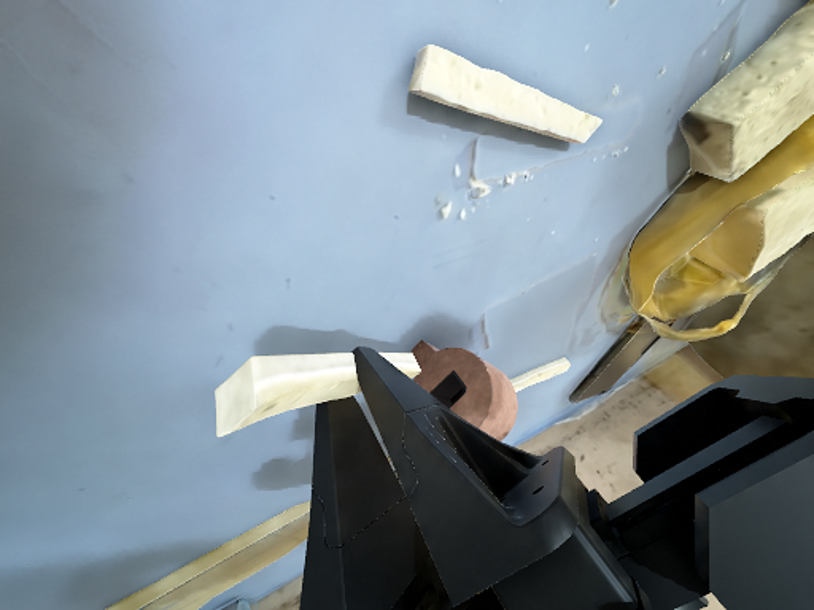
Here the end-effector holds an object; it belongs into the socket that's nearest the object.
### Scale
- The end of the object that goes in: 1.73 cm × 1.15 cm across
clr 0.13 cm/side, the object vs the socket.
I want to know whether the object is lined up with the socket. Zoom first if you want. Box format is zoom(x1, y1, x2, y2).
zoom(320, 250, 530, 460)
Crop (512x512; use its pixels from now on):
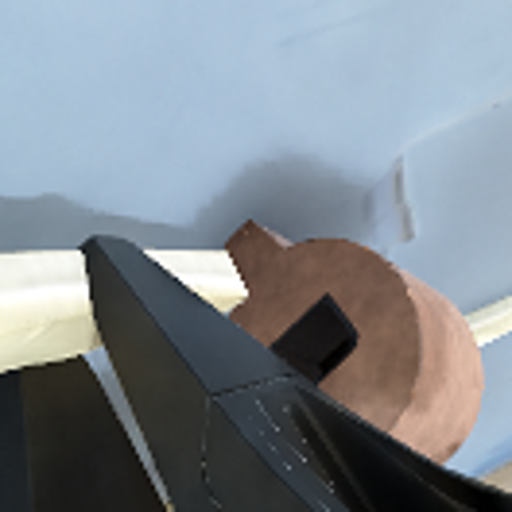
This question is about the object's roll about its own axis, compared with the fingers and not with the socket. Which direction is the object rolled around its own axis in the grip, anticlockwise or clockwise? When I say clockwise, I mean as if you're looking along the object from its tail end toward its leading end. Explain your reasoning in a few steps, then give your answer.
Across its leading end, its midline runs from (200, 268) to (224, 314)
Square in the fingers, that would run from (198, 270) to (227, 312)
So it's rolled about 7° clockwise
Final answer: Clockwise
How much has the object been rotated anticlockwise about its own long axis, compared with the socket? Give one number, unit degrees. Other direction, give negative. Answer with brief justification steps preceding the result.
Across its leading end, its midline runs from (200, 268) to (224, 314)
Matched to the socket, that would run from (196, 271) to (228, 311)
So it's rolled about 12° clockwise
Final answer: -12
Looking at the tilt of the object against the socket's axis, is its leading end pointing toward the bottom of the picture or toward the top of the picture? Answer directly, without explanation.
Up
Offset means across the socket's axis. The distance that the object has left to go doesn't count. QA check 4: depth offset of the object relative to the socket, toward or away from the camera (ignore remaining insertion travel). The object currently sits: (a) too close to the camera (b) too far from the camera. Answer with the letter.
b
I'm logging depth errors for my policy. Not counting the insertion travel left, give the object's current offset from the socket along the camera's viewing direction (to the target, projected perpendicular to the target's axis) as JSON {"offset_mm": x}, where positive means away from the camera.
{"offset_mm": 6.5}
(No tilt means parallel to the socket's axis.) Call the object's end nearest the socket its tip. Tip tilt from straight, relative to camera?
17° away from the camera.
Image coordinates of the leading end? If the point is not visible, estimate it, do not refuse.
(212, 290)
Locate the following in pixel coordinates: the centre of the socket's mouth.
(312, 346)
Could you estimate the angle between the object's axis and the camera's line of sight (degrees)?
25
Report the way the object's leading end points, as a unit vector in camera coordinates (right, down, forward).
[0.42, 0.13, 0.90]
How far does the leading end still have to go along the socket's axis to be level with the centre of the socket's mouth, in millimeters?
35.9 mm
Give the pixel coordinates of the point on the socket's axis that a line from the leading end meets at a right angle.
(228, 314)
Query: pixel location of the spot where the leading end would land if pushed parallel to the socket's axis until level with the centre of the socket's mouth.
(296, 325)
